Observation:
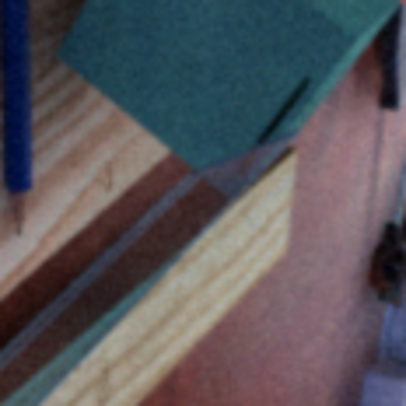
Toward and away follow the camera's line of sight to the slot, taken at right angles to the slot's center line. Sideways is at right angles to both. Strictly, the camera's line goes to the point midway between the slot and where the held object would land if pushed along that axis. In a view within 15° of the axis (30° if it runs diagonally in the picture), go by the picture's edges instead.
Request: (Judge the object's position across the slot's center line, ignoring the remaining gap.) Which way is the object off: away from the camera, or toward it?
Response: away

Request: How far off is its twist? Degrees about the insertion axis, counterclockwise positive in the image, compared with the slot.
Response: -26
